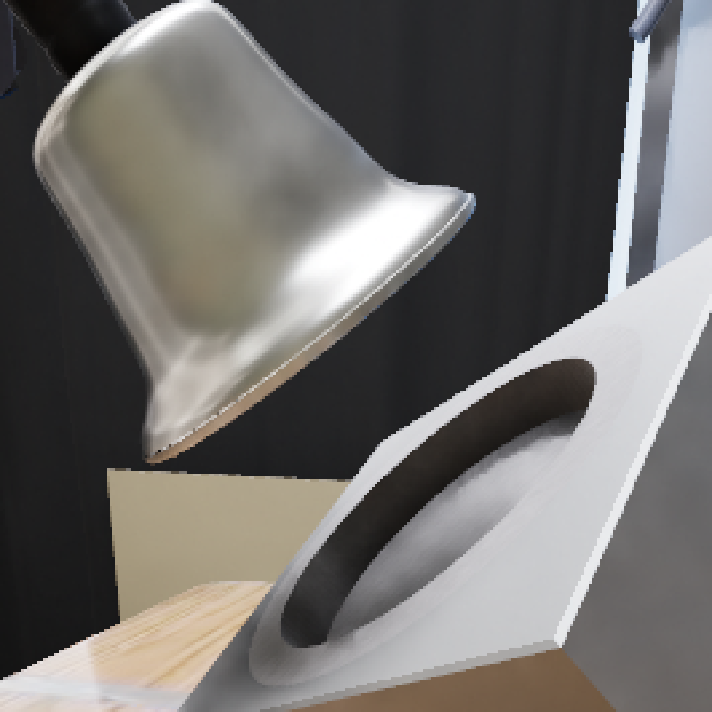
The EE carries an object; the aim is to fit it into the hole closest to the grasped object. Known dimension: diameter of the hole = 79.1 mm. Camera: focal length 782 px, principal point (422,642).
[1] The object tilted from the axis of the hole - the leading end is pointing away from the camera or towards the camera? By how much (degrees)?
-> 3° away

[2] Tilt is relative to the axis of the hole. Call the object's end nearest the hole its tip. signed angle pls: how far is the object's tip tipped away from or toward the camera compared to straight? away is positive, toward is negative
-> +3°
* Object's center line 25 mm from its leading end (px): (218,213)
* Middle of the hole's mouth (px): (424,497)

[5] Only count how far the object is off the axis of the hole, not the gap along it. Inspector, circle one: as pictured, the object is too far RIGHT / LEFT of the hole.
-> Right

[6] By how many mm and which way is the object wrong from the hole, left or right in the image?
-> 3.3 mm right
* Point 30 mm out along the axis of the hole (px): (319,377)

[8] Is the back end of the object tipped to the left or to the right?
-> right

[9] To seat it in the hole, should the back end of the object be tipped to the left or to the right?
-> left
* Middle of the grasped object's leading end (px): (306,335)
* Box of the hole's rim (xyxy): [280, 358, 594, 647]

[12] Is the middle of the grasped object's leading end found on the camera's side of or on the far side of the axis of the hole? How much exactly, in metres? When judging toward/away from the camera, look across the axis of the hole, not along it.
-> 0.0111 m to the far side

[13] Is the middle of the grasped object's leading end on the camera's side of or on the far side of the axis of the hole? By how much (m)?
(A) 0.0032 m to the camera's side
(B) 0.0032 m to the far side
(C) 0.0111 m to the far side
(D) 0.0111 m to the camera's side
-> C
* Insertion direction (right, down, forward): [0.64, 0.66, 0.39]
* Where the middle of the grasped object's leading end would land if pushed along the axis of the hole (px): (427,475)
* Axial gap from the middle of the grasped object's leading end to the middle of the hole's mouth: 0.0364 m
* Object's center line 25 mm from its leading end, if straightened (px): (209,222)
